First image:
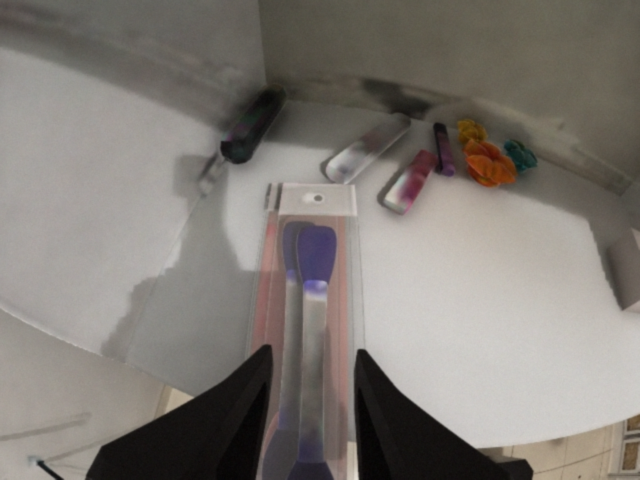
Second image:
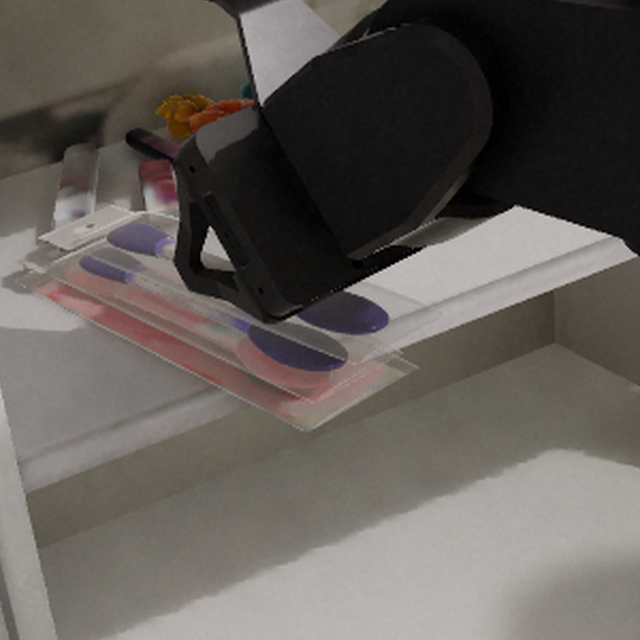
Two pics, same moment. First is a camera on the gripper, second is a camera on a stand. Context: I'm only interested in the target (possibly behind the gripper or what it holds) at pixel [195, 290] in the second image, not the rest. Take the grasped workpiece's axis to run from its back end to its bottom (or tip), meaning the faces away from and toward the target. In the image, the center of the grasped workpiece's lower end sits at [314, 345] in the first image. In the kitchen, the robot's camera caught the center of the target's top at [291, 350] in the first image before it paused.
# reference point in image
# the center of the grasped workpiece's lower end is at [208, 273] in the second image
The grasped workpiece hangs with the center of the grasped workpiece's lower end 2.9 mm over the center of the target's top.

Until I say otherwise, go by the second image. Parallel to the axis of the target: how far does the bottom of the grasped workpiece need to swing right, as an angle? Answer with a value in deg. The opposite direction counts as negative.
-1
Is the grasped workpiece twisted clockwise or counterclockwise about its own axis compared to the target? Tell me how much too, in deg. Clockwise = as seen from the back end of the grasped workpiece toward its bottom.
0°
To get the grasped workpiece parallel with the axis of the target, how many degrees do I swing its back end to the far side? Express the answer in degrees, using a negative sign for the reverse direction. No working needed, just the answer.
-1
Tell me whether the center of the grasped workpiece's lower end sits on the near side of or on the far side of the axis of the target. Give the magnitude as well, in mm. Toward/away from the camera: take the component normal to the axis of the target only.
far side, 8 mm
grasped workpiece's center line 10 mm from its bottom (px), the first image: [313, 340]
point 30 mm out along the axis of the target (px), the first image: [284, 335]
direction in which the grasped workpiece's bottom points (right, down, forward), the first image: [-0.01, 0.56, 0.83]
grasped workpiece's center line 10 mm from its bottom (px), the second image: [205, 252]
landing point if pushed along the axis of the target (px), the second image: [209, 280]
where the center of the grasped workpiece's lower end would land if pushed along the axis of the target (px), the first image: [314, 346]
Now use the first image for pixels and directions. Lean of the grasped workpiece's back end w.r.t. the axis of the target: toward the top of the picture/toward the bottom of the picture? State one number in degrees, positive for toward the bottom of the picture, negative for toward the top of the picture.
-1
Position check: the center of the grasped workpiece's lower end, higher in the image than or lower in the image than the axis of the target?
higher
